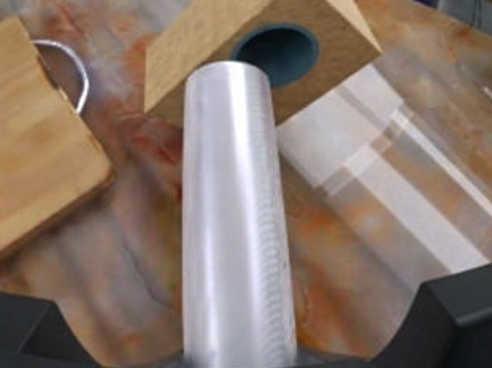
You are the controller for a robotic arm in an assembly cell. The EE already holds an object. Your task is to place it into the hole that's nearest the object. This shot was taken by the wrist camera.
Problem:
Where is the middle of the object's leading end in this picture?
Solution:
(227, 86)

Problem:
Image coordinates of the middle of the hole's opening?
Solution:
(275, 58)

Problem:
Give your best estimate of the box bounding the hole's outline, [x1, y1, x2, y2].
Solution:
[235, 27, 313, 84]

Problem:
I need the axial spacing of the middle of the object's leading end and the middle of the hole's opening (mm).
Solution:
16.3

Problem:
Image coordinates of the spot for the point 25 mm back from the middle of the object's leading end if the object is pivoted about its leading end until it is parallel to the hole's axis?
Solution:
(233, 128)

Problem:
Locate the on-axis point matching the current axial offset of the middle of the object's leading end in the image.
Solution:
(281, 81)

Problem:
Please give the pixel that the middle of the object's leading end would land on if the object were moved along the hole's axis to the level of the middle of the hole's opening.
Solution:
(223, 62)

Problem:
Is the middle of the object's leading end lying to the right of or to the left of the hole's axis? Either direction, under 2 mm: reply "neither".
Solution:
left

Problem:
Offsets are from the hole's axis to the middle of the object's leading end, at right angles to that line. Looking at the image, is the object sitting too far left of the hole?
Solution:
Yes

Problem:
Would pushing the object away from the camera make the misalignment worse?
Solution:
No

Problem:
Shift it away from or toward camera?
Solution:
Away

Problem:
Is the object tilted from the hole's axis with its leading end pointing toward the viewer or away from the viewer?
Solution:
toward

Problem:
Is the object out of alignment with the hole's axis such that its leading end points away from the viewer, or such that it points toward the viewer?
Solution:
toward
